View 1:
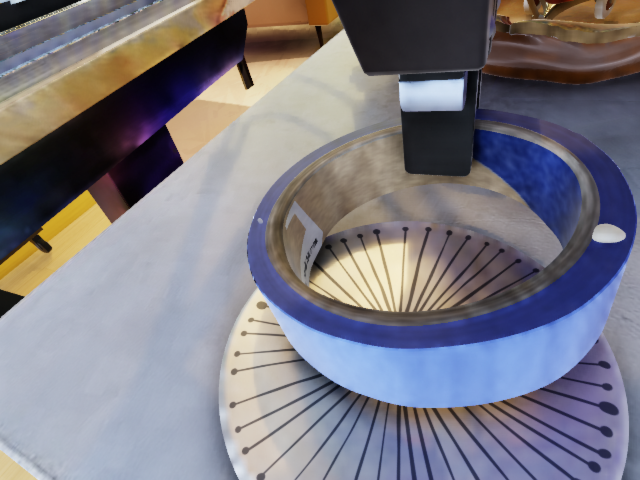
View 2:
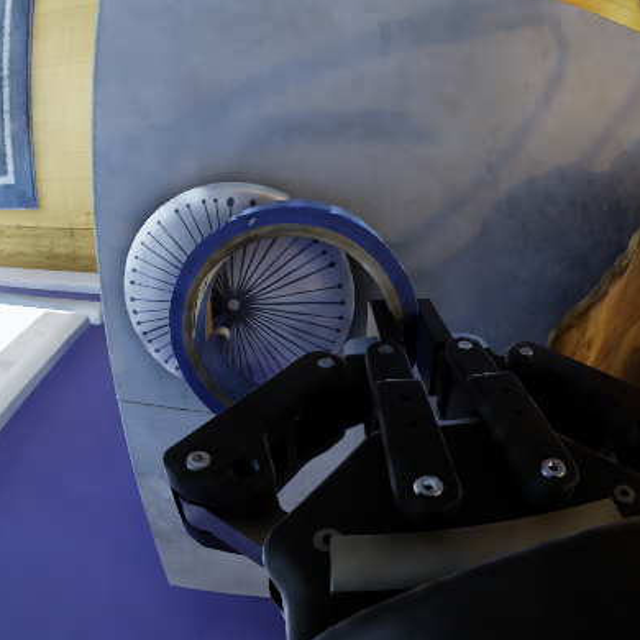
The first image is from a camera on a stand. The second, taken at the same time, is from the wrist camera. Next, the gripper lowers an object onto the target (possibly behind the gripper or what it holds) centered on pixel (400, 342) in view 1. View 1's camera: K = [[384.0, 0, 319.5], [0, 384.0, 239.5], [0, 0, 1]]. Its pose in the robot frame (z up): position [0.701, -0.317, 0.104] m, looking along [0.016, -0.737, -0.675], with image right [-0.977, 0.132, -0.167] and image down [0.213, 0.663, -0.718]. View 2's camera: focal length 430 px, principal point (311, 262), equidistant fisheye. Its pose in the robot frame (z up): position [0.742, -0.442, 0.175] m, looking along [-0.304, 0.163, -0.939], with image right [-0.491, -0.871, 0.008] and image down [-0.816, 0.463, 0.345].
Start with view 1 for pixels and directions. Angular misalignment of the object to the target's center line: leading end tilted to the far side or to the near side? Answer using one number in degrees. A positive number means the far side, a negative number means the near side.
-1
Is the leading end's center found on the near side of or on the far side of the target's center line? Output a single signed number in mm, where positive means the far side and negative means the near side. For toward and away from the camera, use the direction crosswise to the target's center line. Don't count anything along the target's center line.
25.9
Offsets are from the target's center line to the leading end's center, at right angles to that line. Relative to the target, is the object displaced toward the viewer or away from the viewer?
Away from the viewer
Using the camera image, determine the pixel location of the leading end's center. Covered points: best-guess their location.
(422, 256)
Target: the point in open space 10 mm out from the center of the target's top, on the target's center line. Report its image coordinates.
(399, 321)
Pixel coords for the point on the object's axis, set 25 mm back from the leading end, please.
(413, 191)
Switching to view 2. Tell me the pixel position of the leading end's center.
(295, 314)
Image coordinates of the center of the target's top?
(234, 304)
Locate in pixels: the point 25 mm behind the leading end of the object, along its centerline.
(292, 338)
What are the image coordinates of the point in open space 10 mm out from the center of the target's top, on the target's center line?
(230, 315)
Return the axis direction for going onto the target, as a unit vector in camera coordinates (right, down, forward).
[-0.01, -0.35, 0.94]
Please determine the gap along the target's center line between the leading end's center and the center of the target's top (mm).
6.9 mm
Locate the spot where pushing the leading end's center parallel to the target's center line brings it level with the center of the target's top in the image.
(295, 306)
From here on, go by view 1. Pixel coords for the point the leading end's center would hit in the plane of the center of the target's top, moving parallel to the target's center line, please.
(422, 271)
